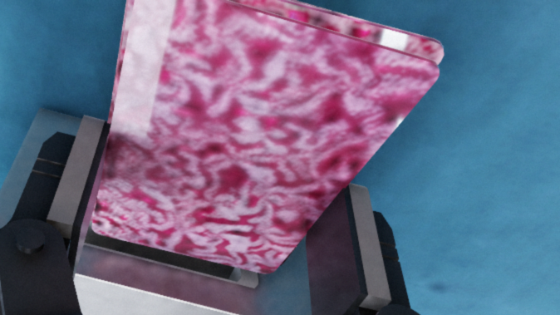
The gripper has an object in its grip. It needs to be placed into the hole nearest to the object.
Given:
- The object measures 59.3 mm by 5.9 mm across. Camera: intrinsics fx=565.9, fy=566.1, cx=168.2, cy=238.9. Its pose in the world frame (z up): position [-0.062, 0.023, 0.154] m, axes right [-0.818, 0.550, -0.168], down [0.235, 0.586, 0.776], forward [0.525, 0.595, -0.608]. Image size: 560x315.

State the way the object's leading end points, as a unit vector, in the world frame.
[0.72, 0.68, -0.11]
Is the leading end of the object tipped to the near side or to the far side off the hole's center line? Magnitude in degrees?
Far side, 6 degrees
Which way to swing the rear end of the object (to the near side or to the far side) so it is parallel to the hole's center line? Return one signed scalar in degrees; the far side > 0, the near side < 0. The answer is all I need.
6
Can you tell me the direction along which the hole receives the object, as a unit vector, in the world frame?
[0.71, 0.70, 0.00]
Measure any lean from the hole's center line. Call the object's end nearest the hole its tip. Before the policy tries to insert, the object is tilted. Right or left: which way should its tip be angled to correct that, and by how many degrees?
Right, 2 degrees
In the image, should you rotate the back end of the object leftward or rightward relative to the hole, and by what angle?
Leftward, 2°
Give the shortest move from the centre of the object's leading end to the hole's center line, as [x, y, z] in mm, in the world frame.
[7.8, -7.9, 0.0]
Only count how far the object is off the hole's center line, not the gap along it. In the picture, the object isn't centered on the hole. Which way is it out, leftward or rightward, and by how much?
Rightward, 11.1 mm
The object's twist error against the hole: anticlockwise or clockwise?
The twist error is anticlockwise.
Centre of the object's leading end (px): (183, 246)
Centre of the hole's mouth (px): (146, 246)
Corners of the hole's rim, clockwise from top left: (52, 210), (241, 259), (239, 282), (44, 232)
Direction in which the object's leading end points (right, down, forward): [-0.20, 0.49, 0.85]
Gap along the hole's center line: 4.7 mm
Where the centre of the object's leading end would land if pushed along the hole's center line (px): (180, 255)
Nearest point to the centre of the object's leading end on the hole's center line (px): (148, 237)
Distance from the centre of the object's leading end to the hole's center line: 11.2 mm
